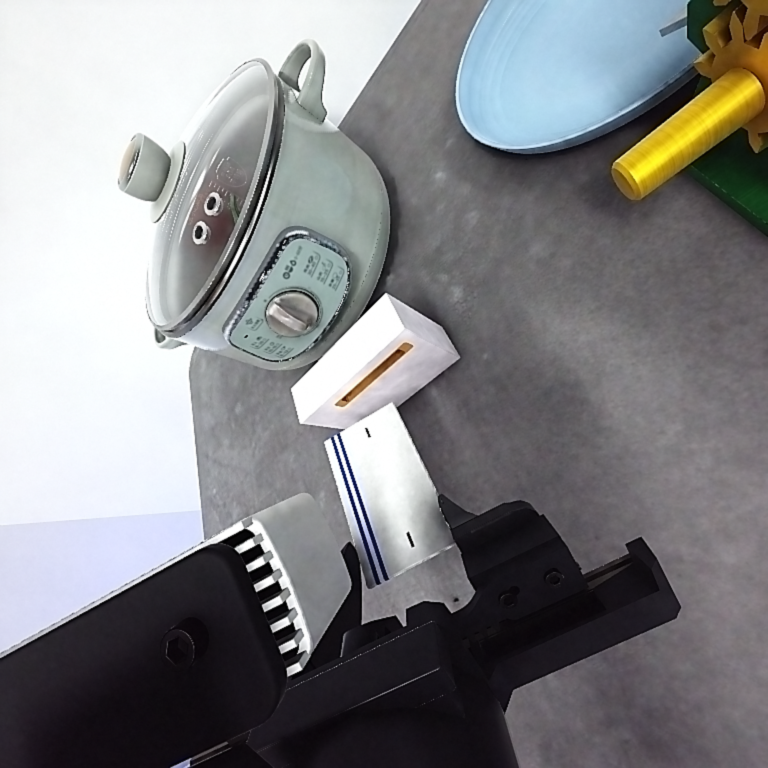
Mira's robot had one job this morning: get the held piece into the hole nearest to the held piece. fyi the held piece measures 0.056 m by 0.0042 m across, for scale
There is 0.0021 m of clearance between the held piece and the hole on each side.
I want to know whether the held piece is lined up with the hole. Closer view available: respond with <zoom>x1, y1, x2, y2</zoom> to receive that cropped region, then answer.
<zoom>230, 300, 560, 630</zoom>
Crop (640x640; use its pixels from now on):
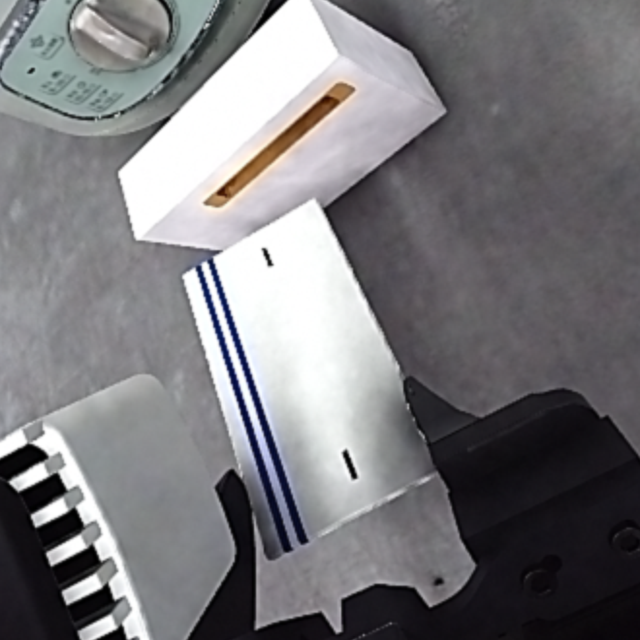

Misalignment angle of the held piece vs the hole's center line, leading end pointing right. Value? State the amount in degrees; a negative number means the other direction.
-1

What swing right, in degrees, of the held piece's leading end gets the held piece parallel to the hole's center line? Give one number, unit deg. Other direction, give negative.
1

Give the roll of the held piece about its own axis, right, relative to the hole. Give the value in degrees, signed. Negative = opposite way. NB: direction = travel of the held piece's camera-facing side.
21

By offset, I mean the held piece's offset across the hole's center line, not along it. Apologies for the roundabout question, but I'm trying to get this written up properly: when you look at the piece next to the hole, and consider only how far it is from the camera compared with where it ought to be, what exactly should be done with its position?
Move it closer to the camera

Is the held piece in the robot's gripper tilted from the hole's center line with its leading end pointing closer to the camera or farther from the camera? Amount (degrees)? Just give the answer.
Farther, 7 degrees

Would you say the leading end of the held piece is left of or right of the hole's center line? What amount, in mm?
Left, 19.9 mm

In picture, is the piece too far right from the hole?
No
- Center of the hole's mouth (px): (275,149)
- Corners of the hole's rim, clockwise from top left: (214,194), (326,94), (341,101), (230,197)
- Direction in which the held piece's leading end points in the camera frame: [-0.35, -0.72, 0.61]
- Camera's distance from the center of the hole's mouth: 24.0 cm
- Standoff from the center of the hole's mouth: 22.8 mm
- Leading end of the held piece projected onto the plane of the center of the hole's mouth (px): (231,186)
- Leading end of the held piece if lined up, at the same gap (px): (296,201)
